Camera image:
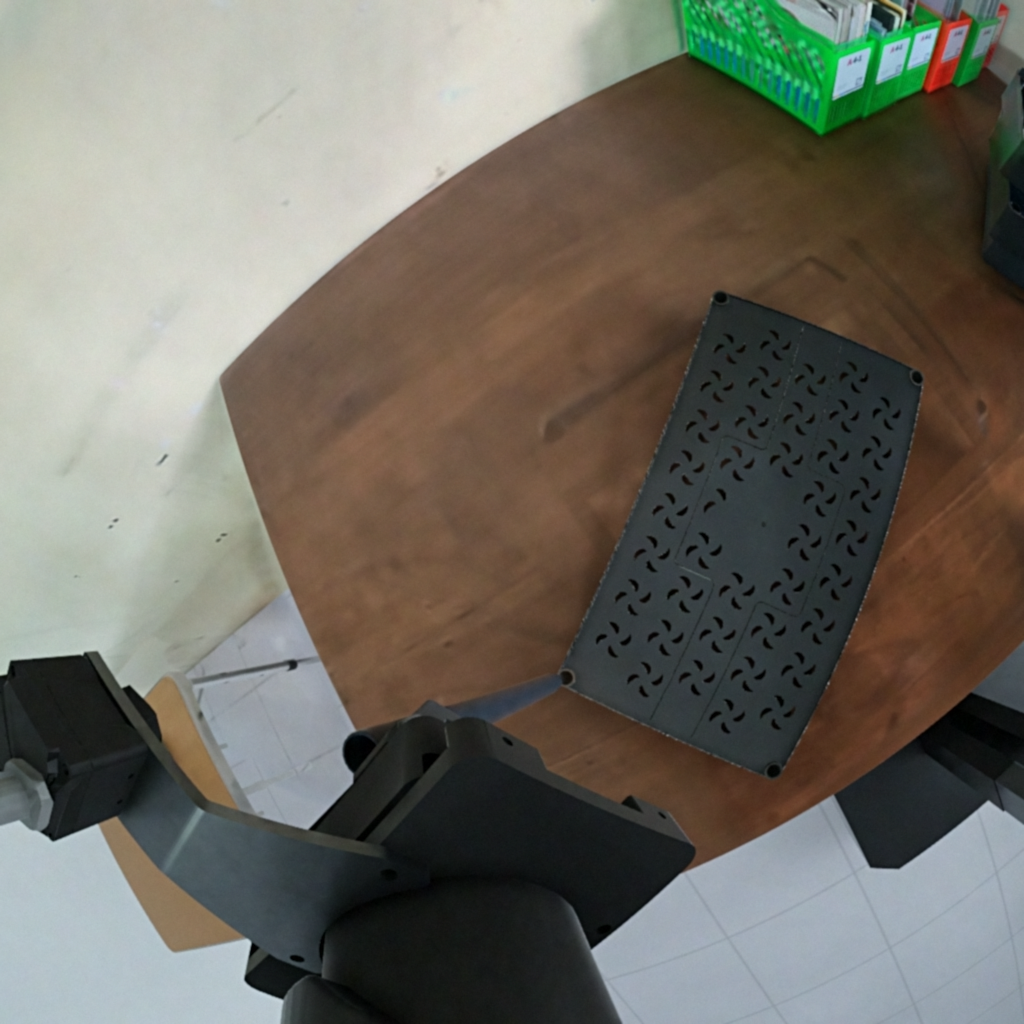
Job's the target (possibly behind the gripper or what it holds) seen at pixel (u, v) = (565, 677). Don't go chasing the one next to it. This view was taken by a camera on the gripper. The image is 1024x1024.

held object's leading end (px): (554, 681)
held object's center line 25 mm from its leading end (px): (547, 684)
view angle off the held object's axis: 13 degrees
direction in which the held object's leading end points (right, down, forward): [0.29, 0.23, 0.93]

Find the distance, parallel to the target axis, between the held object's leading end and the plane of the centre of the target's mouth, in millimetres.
Unclear at this size: about 15 to 61 mm. A closer look would settle it.
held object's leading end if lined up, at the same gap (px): (557, 685)
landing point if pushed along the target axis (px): (563, 674)
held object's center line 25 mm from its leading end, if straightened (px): (546, 687)

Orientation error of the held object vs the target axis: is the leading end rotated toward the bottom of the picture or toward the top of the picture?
down

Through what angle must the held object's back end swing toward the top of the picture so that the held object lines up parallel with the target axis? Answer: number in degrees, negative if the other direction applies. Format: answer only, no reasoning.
-6

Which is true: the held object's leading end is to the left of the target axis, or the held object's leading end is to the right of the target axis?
left

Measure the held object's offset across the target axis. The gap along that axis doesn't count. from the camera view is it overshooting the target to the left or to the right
to the left

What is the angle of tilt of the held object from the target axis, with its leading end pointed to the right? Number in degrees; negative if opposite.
-1

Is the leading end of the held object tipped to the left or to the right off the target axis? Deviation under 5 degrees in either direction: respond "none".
none

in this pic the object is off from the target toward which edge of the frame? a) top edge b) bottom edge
a

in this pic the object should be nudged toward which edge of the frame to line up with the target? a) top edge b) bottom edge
b
